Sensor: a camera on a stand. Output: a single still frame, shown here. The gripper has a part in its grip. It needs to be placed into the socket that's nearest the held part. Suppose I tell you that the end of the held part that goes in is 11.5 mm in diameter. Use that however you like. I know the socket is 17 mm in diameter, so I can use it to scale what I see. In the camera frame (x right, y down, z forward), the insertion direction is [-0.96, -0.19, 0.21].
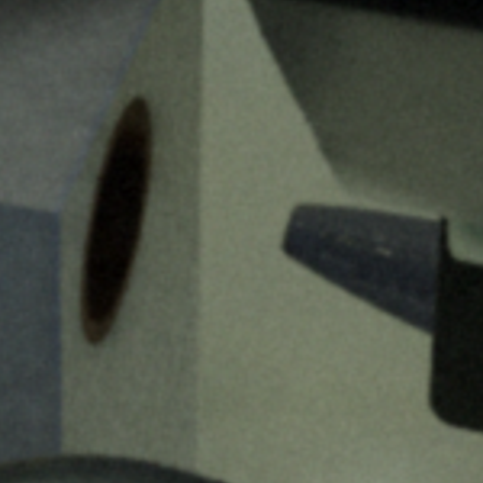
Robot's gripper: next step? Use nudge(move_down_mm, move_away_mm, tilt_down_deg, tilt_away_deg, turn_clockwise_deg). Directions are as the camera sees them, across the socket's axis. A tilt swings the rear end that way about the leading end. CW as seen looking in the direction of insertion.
nudge(2.2, -5.6, -7, -6, 0)
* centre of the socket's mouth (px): (116, 221)
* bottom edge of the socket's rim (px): (96, 324)
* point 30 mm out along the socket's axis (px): (477, 291)
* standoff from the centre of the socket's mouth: 12.9 mm
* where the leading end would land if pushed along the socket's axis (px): (136, 198)
